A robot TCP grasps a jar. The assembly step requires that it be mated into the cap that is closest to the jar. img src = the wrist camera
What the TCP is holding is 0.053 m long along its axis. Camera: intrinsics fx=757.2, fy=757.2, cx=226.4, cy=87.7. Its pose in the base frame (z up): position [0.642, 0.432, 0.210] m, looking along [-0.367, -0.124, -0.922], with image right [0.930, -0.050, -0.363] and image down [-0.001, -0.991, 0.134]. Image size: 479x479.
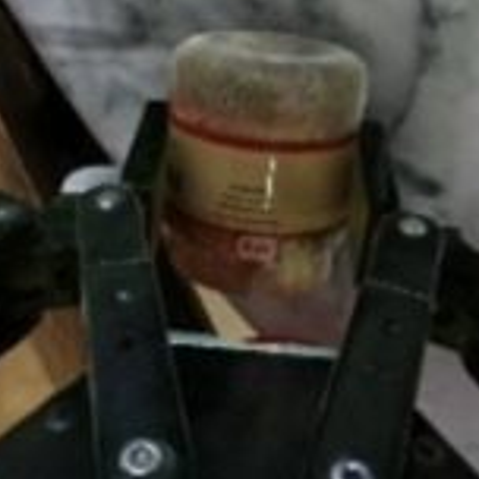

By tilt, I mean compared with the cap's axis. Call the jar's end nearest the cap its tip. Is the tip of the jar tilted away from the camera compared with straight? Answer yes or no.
yes
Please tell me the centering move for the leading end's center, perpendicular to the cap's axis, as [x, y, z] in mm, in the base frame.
[12.6, -2.1, -6.7]
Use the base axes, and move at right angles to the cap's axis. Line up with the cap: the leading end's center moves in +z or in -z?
-z
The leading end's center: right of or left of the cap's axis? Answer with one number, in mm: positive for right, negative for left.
-14.0
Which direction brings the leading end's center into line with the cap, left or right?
Right
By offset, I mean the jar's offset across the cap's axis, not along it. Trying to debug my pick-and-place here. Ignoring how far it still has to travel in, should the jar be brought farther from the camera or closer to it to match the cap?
Farther
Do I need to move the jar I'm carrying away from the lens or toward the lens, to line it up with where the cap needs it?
I need to move it away from the lens.
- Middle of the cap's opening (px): [290, 378]
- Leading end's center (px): [248, 256]
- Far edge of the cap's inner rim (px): [292, 339]
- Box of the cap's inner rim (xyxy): [212, 338, 369, 428]
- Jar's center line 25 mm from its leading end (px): [259, 161]
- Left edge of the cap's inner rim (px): [212, 366]
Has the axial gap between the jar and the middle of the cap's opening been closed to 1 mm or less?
No
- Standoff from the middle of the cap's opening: 32.9 mm
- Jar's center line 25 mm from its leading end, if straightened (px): [260, 159]
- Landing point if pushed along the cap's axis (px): [235, 377]
